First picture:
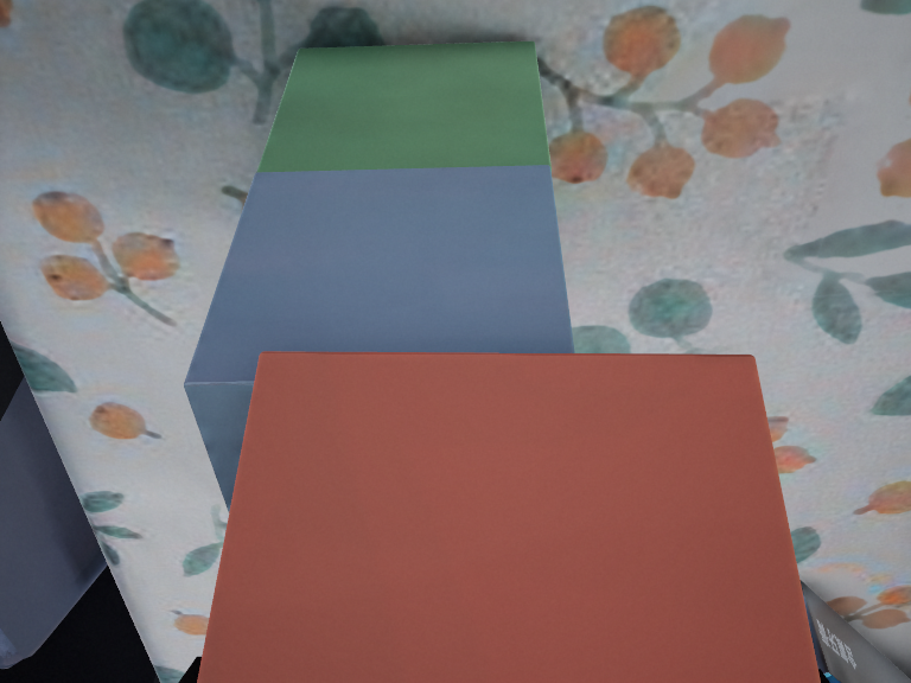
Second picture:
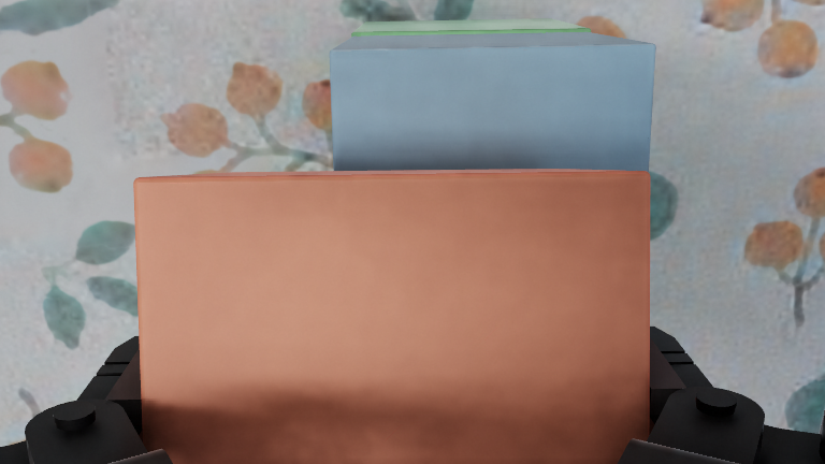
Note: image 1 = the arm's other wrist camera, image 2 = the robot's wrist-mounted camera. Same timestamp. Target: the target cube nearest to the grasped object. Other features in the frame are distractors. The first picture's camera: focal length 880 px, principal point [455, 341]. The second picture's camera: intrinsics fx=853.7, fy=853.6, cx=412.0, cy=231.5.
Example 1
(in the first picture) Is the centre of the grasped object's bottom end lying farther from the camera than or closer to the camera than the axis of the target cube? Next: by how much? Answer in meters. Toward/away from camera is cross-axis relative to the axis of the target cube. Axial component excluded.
0.026 m closer
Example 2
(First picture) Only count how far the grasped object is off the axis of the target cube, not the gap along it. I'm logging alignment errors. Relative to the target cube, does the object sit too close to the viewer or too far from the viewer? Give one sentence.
It sits too close to the viewer.
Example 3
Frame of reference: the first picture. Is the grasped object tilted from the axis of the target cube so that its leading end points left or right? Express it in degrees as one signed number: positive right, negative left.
1
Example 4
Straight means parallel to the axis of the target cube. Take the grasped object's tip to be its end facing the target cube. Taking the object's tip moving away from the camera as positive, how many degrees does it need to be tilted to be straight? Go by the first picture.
12°
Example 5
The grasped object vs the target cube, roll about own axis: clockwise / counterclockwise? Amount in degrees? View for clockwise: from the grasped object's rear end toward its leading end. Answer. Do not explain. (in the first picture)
0°
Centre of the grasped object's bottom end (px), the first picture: [502, 466]
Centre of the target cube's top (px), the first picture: [395, 503]
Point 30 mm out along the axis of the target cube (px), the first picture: [385, 641]
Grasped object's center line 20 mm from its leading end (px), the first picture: [502, 578]
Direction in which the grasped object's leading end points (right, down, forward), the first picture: [0.03, -0.81, 0.58]
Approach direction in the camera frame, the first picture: [0.01, -0.68, 0.73]
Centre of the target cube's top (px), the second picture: [490, 207]
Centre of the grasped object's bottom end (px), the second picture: [396, 331]
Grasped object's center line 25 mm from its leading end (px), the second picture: [397, 355]
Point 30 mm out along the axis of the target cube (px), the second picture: [504, 246]
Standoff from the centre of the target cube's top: 0.011 m
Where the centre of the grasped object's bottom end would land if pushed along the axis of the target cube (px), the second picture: [397, 313]
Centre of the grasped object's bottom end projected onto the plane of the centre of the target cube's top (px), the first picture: [500, 420]
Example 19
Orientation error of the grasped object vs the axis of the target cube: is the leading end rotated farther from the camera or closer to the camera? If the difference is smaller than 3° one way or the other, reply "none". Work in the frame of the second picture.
Farther
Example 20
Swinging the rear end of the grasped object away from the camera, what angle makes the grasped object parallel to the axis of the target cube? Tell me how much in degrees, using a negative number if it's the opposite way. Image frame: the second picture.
11
